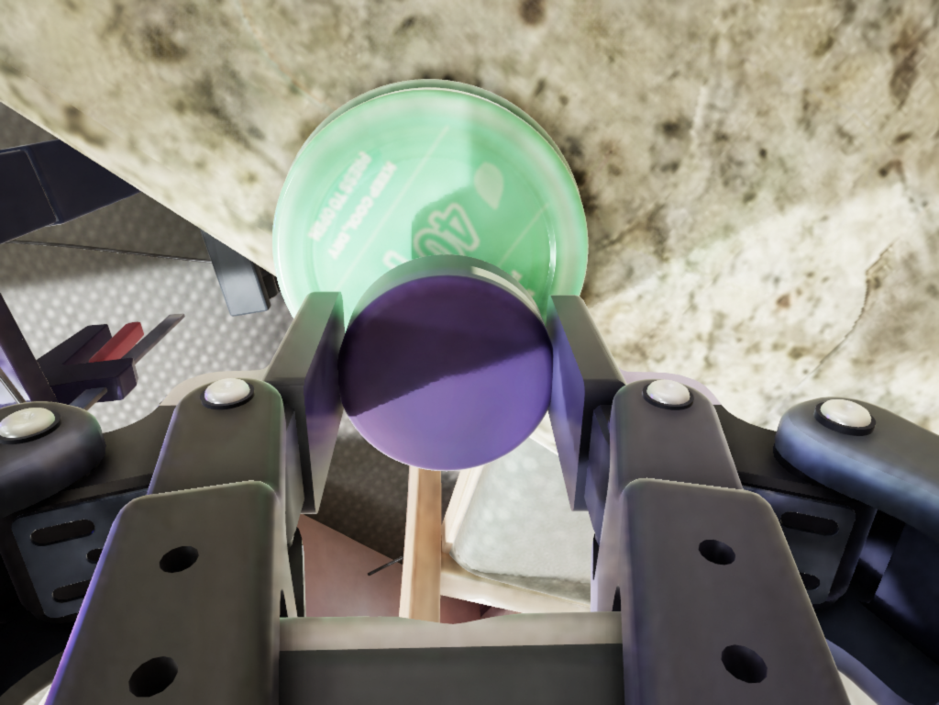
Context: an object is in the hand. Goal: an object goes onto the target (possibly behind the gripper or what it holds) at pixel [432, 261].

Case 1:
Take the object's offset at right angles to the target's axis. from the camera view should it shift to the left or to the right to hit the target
to the left

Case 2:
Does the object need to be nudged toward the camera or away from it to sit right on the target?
Toward it

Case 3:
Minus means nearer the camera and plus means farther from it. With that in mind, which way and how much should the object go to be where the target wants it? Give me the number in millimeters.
-12.6 mm

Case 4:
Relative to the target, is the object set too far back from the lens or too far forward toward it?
Too far back from the lens, 12.6 mm.
